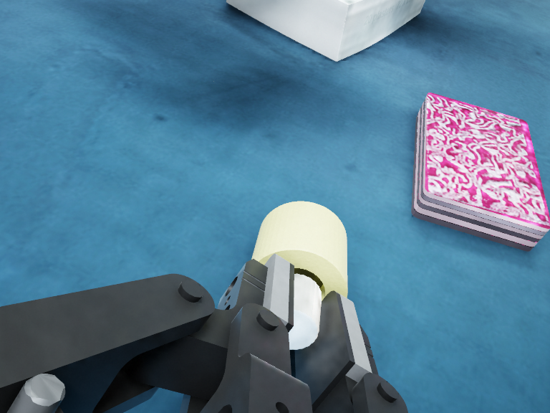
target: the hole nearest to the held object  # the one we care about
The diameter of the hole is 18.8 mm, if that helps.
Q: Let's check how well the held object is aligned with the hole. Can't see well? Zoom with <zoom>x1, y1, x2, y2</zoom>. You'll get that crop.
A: <zoom>250, 230, 370, 350</zoom>
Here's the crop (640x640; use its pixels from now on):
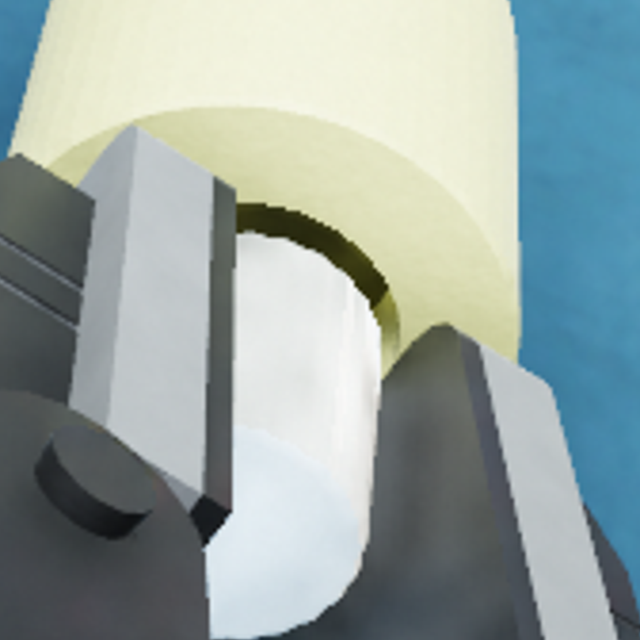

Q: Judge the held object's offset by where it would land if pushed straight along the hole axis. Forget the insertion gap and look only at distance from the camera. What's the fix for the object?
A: Move it away from the camera.

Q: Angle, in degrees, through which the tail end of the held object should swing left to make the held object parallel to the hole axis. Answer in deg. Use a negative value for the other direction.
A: -1

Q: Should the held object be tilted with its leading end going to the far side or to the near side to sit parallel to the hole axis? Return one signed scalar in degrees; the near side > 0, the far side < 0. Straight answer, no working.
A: 0

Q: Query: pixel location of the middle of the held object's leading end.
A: [245, 339]

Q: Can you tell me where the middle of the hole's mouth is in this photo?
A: [243, 329]

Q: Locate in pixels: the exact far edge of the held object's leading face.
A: [232, 443]

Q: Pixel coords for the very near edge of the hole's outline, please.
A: [260, 202]

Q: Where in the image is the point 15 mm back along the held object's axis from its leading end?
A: [219, 518]

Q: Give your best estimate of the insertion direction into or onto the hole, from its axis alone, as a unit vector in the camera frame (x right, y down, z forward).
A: [0.12, -0.48, 0.87]

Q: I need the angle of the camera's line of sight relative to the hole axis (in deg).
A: 39 deg

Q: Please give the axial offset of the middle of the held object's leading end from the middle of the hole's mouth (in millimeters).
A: 4 mm

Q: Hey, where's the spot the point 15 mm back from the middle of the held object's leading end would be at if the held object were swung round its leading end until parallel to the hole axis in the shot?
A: [223, 519]

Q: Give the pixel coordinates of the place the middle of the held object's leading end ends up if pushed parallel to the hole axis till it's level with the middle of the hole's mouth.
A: [251, 295]
